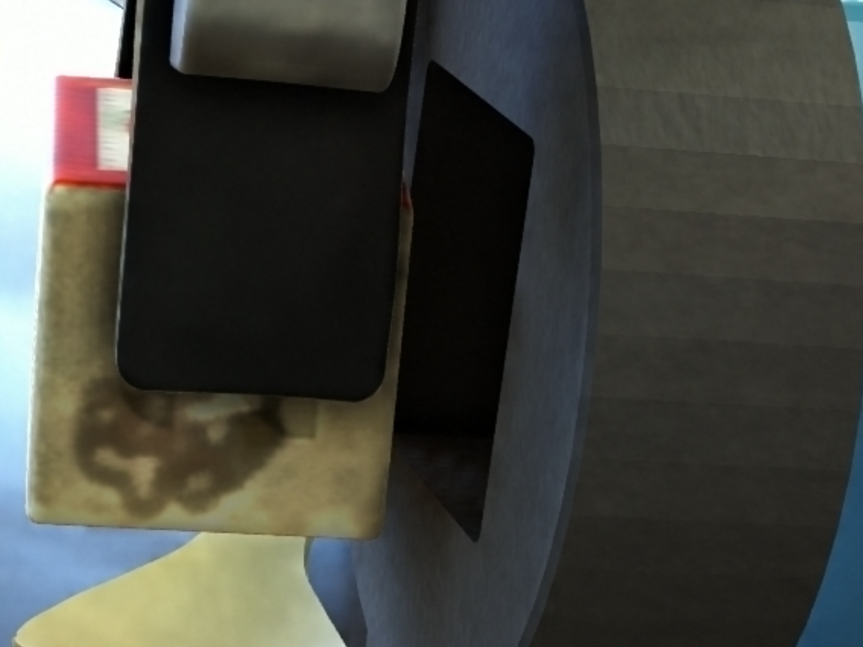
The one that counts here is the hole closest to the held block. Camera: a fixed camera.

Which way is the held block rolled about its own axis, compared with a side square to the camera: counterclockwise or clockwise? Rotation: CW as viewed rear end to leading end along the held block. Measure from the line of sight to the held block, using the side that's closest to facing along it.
clockwise
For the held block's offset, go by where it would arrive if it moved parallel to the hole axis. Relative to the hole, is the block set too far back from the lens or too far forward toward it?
Too far back from the lens, 4.8 mm.
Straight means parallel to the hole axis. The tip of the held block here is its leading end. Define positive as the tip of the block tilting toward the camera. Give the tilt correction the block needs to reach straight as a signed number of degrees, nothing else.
-10
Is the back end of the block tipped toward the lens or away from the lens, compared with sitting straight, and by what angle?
Away from the lens, 10°
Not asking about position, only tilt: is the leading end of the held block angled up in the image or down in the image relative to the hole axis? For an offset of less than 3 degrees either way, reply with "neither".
neither
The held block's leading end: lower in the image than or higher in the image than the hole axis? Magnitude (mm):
lower, 2.0 mm
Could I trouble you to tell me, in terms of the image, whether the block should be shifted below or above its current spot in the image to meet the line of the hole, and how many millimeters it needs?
Above, 2.0 mm
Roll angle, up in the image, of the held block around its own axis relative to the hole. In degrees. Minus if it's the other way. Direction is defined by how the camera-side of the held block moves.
-7
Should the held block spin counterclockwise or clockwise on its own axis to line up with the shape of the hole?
counterclockwise
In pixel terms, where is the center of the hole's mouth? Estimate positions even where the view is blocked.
(452, 293)
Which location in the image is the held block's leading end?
(386, 312)
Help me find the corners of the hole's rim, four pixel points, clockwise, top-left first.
(429, 50), (536, 142), (477, 553), (378, 428)
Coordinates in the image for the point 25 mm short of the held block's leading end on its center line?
(91, 296)
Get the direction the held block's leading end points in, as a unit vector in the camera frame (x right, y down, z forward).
[0.99, 0.06, 0.13]
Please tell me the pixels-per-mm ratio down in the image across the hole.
11.8
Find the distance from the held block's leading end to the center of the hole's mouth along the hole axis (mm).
4.4 mm
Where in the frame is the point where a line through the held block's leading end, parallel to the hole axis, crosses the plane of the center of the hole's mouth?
(435, 315)
